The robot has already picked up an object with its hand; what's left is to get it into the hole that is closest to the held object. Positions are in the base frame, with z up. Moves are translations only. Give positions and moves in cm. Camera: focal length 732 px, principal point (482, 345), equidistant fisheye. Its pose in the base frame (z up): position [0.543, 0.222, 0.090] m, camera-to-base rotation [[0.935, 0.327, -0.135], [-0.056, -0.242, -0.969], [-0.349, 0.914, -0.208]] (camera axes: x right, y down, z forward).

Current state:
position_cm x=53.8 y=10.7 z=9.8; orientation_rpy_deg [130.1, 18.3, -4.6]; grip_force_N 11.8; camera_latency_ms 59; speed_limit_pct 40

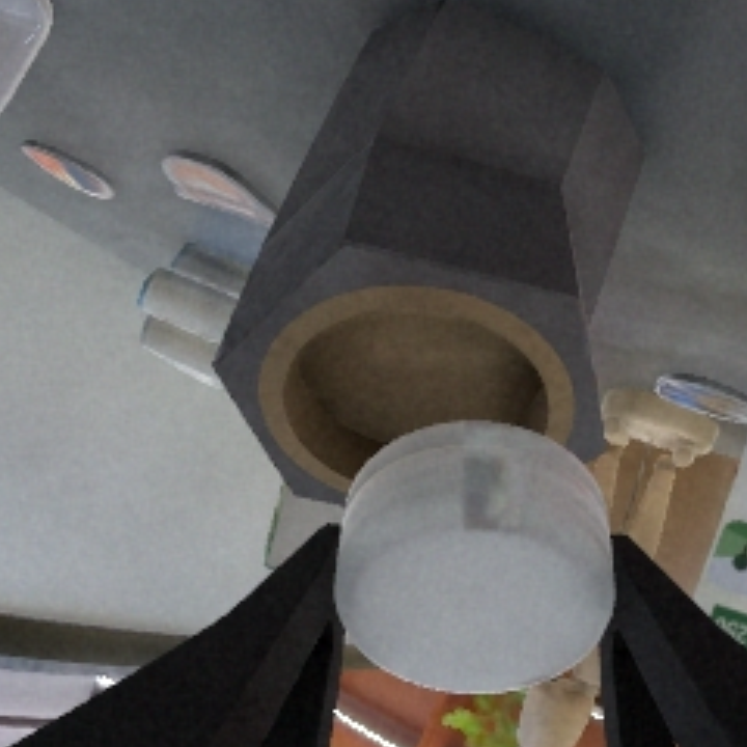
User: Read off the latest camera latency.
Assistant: 59 ms
